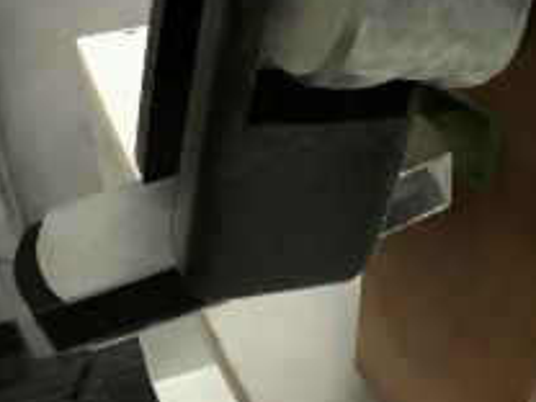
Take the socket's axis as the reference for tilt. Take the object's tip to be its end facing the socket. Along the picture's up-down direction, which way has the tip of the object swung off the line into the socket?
Upward

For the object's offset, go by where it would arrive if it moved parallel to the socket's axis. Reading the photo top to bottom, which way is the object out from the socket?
Toward the bottom

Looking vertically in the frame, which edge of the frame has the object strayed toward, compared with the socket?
The bottom edge

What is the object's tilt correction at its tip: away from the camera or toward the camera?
The tip needs 4° away from the camera.

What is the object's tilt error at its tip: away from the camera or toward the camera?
The tip is off by 4° toward the camera.

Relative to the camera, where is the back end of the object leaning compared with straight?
Away from the camera
